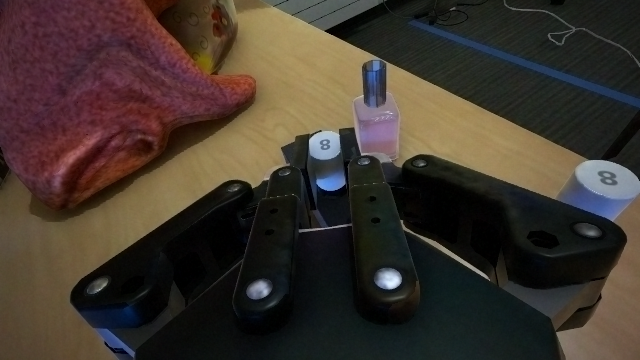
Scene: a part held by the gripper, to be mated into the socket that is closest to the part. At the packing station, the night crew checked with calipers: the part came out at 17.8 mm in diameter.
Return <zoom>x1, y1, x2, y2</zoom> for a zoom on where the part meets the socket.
<zoom>280, 110, 420, 250</zoom>
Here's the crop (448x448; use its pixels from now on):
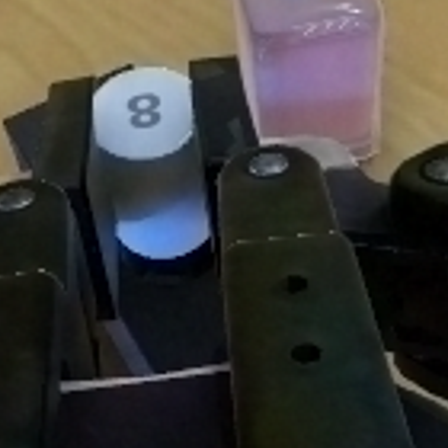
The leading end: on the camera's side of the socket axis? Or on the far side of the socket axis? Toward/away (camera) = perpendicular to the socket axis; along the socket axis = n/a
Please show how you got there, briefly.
Leading end at (164, 212), socket at (173, 241)
Gap along the axis ≈ 11.8 mm
Pushed straight in, it lands at (173, 256)
Its miss has a component of 15.0 px towards the camera
Scale that way ≈ 4.37 px/mm
Offset = 15.0 / 4.37 = 3.4 mm
So: Camera's side
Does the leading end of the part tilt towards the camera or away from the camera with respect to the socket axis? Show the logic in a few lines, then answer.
Leading end at (164, 212)
20 mm back along its center line: (150, 141)
If it were straight, that would be at (147, 126)
The difference has a component of 14.3 px towards the camera
At about 4.62 px/mm, that's 14.3 / 4.62 = 3.1 mm
Its top leans asin(3.1 / 20) = 9° that way, so its leading end points away from the camera
So: Away
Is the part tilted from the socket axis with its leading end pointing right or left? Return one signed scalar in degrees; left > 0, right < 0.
0
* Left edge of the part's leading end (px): (112, 223)
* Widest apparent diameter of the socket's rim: 107 px
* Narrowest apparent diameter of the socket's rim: 82 px
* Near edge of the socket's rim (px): (181, 282)
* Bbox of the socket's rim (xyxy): [120, 201, 226, 284]
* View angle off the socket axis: 40 degrees
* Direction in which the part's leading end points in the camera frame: [0.14, 0.52, 0.84]
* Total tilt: 9 degrees
